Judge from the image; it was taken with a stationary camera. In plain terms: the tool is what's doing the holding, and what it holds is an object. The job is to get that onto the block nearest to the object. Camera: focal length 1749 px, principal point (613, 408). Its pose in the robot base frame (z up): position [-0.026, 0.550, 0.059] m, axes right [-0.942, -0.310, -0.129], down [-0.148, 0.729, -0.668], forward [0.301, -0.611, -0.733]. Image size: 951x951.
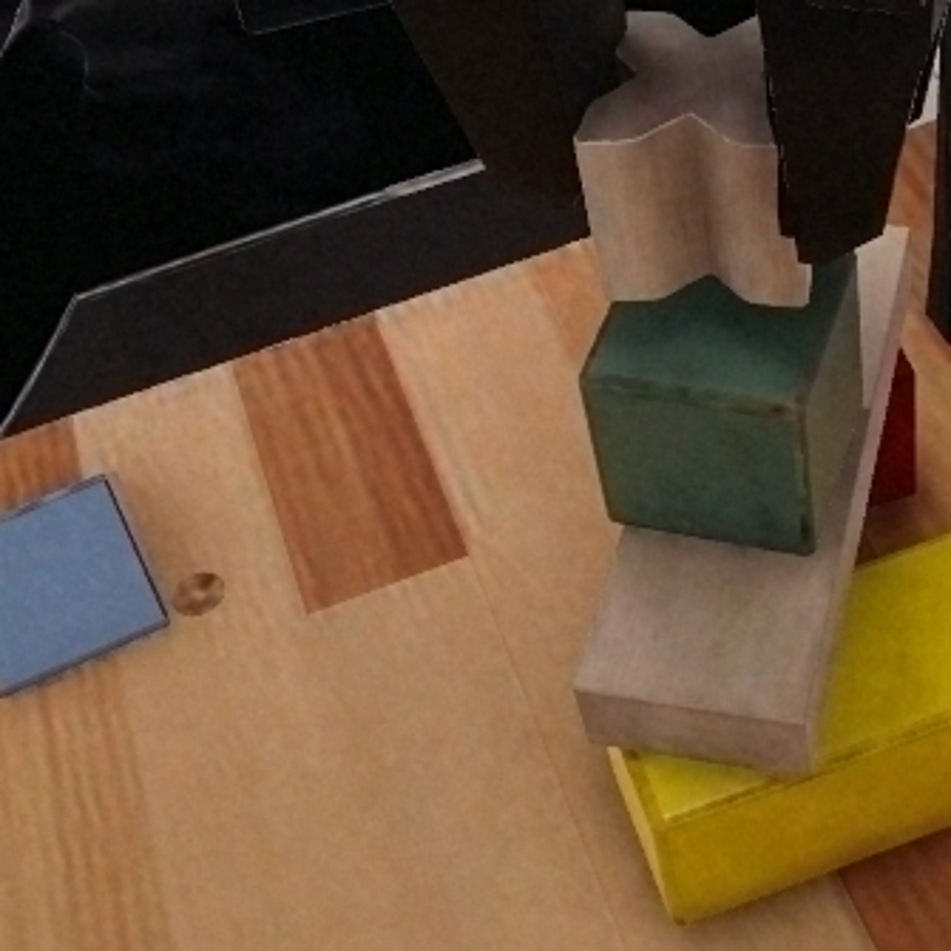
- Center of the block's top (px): (718, 309)
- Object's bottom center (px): (720, 235)
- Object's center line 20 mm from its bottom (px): (704, 105)
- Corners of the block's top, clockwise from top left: (645, 217), (859, 243), (802, 413), (572, 378)
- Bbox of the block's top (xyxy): [572, 217, 859, 413]
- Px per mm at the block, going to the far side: 5.6
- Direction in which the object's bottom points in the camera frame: [0.13, 0.67, 0.73]
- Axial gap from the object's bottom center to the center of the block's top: 9.8 mm
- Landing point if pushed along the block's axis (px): (726, 293)
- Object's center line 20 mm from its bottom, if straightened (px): (705, 105)

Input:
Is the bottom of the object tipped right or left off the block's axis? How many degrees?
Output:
0°

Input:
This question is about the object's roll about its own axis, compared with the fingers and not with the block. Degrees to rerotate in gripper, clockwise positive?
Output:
+7°

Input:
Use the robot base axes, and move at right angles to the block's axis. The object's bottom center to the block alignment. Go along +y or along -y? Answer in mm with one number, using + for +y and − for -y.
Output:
+3.0

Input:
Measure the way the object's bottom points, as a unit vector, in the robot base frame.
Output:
[-0.01, 0.00, -1.00]

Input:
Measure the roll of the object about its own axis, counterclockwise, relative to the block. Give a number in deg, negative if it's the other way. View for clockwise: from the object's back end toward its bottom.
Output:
+7

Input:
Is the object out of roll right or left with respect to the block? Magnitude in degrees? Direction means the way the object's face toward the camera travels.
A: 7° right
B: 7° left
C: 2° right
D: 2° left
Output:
A

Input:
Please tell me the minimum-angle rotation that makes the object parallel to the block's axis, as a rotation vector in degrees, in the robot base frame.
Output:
[0, 0, 0]

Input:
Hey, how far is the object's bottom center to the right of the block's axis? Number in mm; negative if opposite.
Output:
+1.2

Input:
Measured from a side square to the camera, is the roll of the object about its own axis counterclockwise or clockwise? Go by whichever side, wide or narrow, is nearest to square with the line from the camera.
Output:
Clockwise

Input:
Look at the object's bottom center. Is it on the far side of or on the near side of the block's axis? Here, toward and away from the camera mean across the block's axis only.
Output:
Far side

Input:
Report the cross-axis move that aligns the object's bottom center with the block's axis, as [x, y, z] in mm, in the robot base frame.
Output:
[0.2, 3.0, 0.0]
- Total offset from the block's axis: 3.0 mm
